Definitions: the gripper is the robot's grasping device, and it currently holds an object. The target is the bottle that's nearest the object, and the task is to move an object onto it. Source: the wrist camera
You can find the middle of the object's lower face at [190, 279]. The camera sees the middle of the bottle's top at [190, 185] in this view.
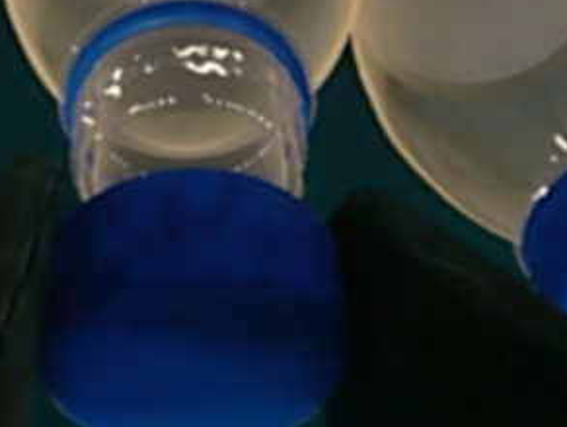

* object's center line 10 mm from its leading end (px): [194, 356]
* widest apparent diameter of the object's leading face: 294 px
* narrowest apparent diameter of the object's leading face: 200 px
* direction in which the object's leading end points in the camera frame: [0.00, -0.70, 0.72]
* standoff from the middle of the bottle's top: 12.4 mm
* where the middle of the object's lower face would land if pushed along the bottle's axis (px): [188, 199]
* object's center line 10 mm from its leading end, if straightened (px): [192, 355]
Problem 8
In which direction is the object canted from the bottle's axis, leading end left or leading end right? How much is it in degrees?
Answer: left, 1°
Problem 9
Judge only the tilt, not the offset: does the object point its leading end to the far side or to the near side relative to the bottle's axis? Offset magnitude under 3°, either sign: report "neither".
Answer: neither
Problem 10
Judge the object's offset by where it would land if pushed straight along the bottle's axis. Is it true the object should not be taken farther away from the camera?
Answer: Yes
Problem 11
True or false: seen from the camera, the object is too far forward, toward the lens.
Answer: False
